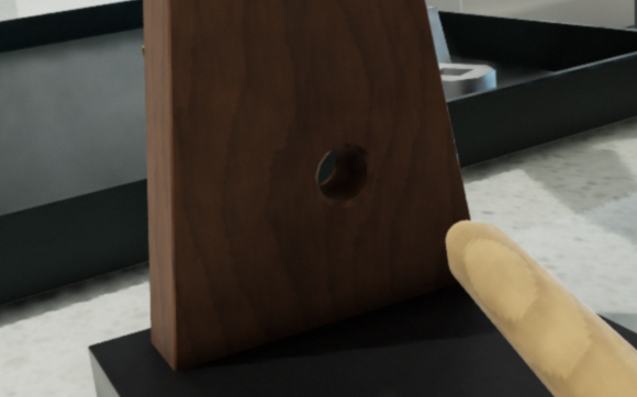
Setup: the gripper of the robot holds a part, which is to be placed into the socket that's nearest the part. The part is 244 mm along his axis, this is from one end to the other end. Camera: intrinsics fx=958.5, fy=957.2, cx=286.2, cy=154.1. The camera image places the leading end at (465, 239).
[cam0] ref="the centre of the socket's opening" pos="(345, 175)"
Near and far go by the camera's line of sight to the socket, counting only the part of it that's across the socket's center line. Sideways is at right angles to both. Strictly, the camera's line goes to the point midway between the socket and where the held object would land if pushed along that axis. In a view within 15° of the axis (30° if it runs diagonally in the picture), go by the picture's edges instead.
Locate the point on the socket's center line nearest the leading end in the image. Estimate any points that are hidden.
(470, 235)
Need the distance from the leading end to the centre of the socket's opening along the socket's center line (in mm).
32.5 mm
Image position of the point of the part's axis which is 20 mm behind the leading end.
(524, 301)
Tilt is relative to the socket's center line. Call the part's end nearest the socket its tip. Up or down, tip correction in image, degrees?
Down 9°
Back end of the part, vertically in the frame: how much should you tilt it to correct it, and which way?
9°, up
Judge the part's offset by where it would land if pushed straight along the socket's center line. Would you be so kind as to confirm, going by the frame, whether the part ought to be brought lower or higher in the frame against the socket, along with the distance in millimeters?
Higher, 0.7 mm
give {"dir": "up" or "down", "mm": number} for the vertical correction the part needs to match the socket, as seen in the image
{"dir": "up", "mm": 0.7}
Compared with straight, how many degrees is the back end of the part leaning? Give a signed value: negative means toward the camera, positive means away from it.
-15°
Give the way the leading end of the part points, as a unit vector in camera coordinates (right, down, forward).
[-0.13, -0.24, 0.96]
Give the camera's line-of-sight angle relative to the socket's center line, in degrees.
32°
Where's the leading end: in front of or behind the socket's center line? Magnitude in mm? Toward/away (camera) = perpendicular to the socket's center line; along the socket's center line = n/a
In front, 0.5 mm
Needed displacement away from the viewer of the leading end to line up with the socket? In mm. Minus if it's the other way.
0.5
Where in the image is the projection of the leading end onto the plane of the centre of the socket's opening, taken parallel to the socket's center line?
(340, 178)
